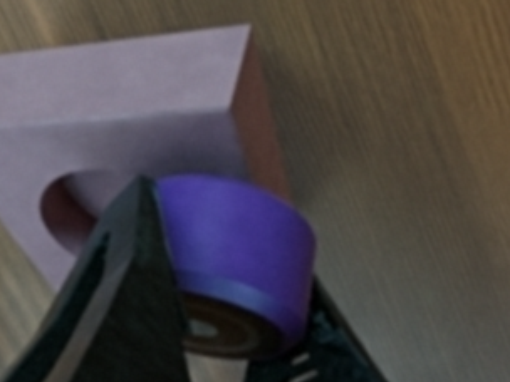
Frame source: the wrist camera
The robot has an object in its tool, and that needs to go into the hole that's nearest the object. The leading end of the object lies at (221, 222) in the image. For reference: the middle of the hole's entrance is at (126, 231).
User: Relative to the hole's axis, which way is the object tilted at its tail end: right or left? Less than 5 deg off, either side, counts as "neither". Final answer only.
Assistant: neither
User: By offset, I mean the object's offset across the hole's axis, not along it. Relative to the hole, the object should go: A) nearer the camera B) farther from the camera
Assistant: B
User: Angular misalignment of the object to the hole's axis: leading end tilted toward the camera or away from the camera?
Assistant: Toward
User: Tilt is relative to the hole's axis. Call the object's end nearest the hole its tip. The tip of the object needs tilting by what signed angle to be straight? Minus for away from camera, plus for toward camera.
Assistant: -9°
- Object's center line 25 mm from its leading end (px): (199, 319)
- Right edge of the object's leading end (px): (307, 246)
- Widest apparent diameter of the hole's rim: 182 px
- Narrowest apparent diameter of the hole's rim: 102 px
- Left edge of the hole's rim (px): (39, 206)
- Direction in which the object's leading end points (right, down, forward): [0.21, -0.86, 0.47]
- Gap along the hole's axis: 3 mm
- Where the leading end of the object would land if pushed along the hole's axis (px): (223, 212)
